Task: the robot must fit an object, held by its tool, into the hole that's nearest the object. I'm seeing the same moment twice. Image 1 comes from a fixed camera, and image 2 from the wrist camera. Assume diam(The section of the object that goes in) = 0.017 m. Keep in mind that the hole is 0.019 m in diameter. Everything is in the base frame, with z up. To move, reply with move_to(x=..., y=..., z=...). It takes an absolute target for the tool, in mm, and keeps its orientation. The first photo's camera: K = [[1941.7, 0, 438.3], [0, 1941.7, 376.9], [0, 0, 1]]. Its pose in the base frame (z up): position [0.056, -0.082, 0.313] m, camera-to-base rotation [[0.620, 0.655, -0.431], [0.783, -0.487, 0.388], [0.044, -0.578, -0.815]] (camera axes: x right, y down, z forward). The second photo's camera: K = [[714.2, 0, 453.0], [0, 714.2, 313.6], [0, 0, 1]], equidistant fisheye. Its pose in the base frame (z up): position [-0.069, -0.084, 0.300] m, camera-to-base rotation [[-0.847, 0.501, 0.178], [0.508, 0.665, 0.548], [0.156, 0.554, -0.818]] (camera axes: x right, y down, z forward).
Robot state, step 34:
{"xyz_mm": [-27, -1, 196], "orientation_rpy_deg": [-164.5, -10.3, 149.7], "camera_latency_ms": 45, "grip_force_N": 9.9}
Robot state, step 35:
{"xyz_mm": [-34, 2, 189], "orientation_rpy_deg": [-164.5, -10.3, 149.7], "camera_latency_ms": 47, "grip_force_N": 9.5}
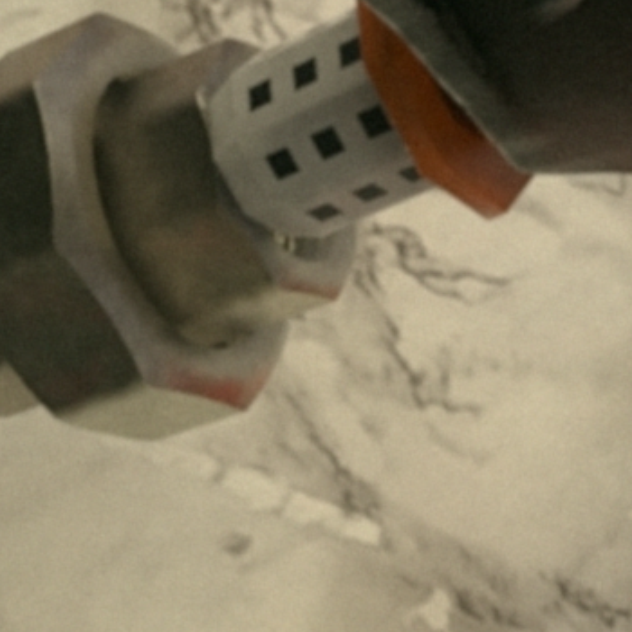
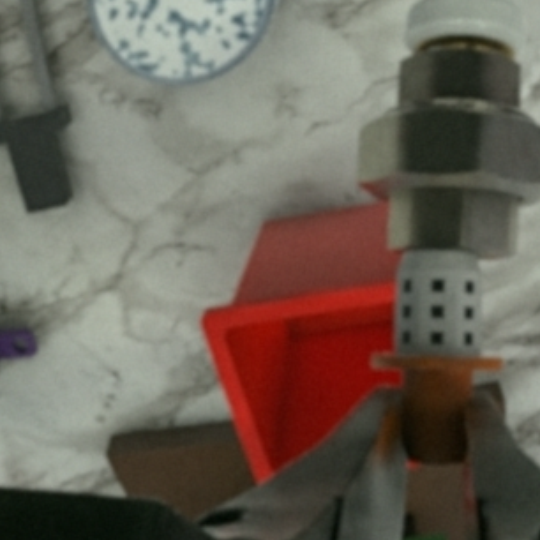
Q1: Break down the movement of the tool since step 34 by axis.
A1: [-7, 3, -7]
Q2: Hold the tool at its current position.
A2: move_to(x=-34, y=2, z=189)
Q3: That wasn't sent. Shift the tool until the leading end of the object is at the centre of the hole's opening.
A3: move_to(x=-35, y=7, z=184)
